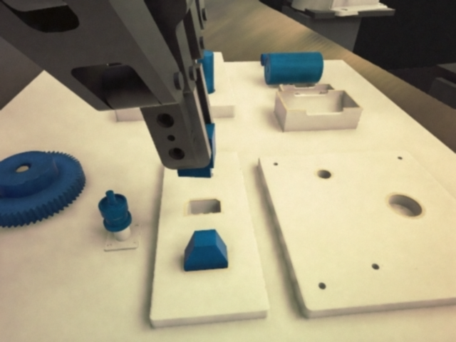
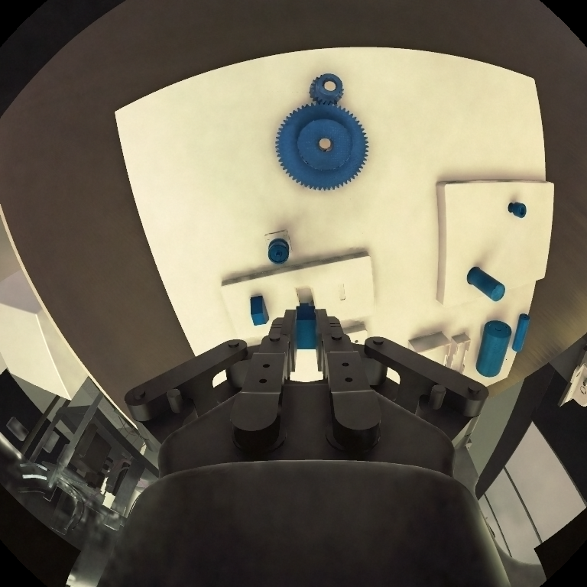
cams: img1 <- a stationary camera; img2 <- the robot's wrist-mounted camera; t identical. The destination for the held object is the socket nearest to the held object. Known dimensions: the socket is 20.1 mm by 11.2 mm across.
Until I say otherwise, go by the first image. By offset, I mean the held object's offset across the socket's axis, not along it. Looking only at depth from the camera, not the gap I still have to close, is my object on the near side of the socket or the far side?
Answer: It's on the near side.
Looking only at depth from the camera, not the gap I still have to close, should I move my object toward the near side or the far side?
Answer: Toward the far side.
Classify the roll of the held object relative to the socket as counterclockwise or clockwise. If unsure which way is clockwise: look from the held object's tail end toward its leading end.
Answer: clockwise
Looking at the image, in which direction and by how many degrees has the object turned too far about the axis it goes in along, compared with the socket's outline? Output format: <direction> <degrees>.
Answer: clockwise 10
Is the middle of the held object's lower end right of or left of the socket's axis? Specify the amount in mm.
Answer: left, 3 mm
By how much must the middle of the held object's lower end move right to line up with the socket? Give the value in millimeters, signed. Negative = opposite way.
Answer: 3
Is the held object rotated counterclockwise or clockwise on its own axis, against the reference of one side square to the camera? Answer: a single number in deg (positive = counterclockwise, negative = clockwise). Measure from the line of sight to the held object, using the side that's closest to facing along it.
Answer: -12
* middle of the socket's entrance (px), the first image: [203, 206]
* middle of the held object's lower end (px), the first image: [195, 172]
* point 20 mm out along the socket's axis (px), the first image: [201, 180]
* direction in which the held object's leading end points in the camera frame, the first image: [0.01, 0.73, 0.68]
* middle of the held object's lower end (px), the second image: [305, 313]
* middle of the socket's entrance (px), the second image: [305, 298]
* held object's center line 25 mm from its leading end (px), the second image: [306, 334]
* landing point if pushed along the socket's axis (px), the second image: [302, 295]
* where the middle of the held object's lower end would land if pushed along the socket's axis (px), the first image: [198, 209]
